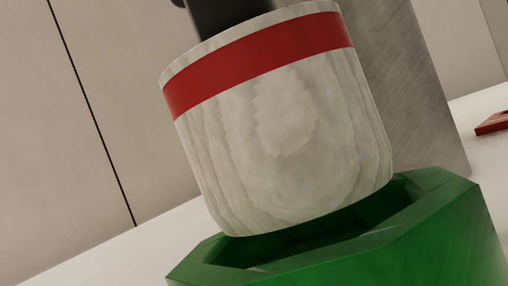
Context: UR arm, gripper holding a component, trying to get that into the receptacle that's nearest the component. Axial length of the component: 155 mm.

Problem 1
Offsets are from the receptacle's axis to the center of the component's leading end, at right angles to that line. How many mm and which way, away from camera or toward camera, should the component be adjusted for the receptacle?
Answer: 4.5 mm toward the camera.

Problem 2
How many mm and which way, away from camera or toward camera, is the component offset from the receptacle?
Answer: 4.5 mm away from the camera.

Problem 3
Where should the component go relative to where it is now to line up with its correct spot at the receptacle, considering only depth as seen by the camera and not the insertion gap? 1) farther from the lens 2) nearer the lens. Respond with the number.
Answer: 2

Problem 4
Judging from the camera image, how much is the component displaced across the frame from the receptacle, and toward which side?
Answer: 1.2 mm toward the right
